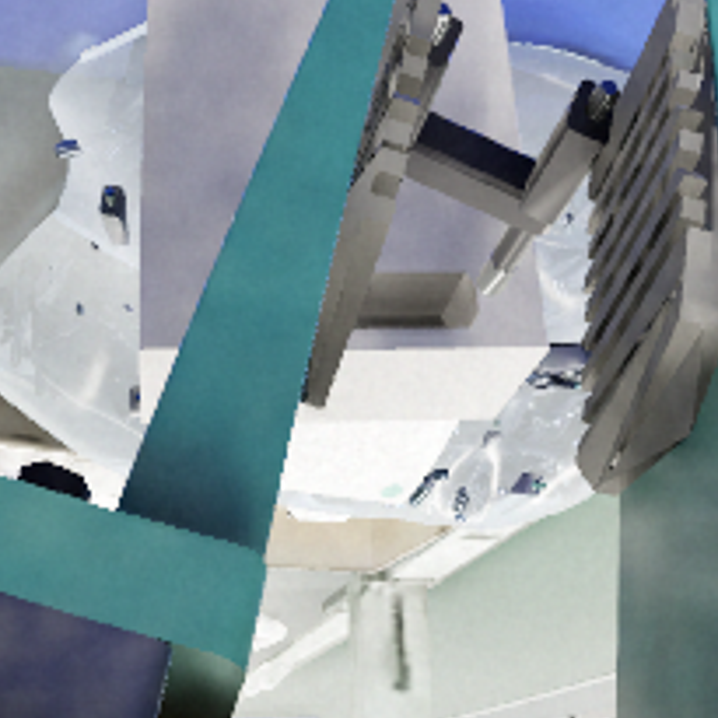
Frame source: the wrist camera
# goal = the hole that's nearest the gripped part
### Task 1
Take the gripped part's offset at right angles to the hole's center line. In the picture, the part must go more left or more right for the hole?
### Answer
More left
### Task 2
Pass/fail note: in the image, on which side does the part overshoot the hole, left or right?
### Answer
Right
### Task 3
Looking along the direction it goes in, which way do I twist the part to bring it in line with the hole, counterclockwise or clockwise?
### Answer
Twist it 27° counterclockwise.
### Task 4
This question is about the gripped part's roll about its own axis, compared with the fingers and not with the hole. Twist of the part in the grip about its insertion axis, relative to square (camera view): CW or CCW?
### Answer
CW
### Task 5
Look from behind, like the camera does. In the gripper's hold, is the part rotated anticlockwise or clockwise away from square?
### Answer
It's rotated clockwise by 11 degrees.
